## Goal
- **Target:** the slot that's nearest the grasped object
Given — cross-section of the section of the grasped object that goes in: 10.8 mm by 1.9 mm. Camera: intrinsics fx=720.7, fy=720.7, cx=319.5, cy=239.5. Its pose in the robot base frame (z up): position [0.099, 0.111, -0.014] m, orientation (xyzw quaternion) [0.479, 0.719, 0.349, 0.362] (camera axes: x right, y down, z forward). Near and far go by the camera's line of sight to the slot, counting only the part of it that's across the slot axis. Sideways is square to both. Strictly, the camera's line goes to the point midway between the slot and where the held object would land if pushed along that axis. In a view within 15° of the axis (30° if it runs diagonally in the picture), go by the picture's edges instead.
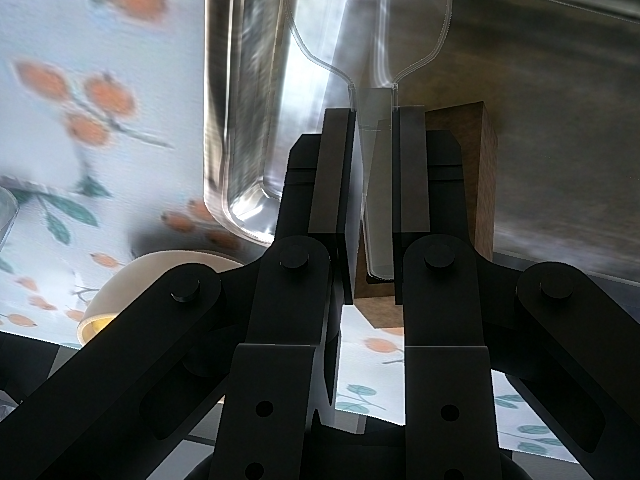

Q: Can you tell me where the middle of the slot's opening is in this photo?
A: (389, 273)

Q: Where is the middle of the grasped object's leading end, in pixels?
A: (386, 278)

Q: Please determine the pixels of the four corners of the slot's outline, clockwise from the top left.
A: (367, 266), (413, 262), (411, 281), (365, 284)

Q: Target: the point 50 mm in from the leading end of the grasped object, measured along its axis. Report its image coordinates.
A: (380, 185)

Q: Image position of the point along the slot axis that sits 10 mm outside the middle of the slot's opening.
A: (377, 257)

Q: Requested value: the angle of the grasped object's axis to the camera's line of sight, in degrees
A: 26.9°

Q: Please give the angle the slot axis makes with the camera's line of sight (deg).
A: 37.0°

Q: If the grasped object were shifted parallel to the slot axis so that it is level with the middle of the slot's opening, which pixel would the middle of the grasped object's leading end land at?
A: (390, 283)

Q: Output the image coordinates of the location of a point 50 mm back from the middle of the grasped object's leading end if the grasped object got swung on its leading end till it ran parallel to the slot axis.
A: (314, 181)

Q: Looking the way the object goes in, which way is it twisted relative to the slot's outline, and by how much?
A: Counterclockwise, 3.1°

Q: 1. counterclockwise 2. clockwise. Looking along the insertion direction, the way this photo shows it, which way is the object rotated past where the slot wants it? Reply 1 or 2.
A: 1

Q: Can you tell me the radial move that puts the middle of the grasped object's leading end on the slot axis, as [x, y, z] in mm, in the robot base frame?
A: [0.5, -0.5, -3.4]

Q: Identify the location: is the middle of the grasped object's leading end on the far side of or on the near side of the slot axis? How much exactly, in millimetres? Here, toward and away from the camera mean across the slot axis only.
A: near side, 3.1 mm

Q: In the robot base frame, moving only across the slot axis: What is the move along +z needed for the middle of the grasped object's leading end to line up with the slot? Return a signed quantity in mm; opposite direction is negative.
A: -3.4

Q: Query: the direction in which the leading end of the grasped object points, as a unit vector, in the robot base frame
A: [0.92, 0.39, -0.02]

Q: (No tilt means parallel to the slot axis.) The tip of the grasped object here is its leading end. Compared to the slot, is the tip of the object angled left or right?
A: Left.

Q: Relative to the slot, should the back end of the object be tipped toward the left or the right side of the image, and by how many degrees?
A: Toward the left side, 14.2 degrees

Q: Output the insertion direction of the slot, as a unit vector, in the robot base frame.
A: [0.74, 0.67, 0.00]

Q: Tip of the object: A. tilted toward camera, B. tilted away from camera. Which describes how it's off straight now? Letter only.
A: B
